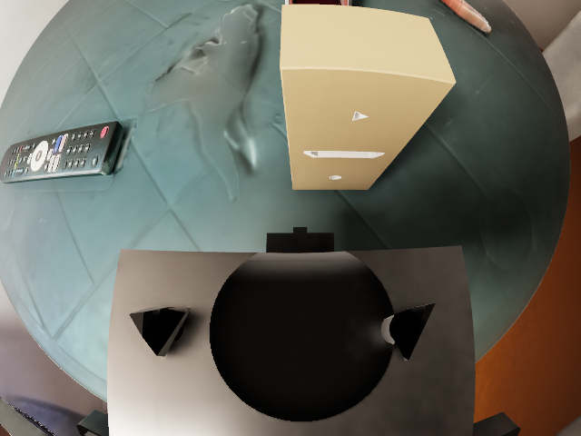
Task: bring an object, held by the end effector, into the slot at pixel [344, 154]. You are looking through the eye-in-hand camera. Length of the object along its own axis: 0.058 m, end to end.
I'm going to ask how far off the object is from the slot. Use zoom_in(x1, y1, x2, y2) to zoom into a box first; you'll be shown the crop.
zoom_in(140, 50, 410, 320)
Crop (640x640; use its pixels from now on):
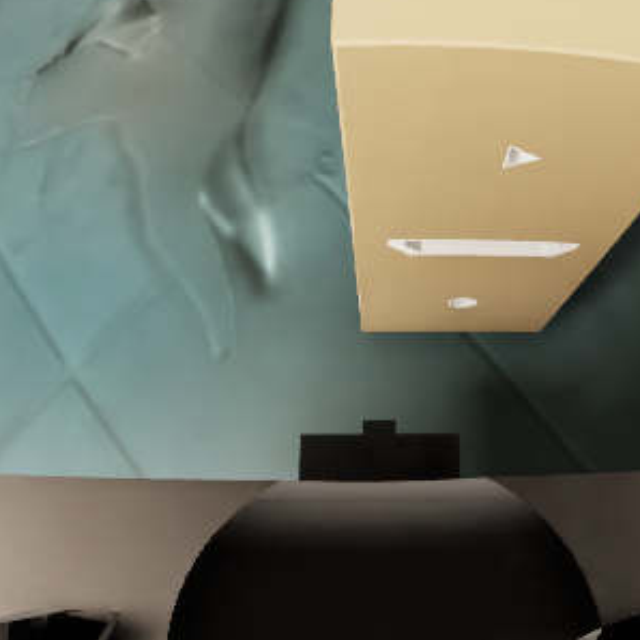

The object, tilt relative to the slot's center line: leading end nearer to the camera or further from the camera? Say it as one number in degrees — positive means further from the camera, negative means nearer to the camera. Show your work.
If it were straight, the object would be seen about 82° from end-on
It's seen about 72° from end-on
Its tail end leans 82 - 72 = 10° nearer to the camera, so its leading end points further from the camera
=> 10
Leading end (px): [379, 421]
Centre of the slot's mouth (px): [483, 247]
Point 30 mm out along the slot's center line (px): [492, 402]
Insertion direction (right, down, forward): [0.00, -0.98, 0.18]
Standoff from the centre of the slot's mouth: 32.7 mm
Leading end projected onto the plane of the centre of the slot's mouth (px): [378, 256]
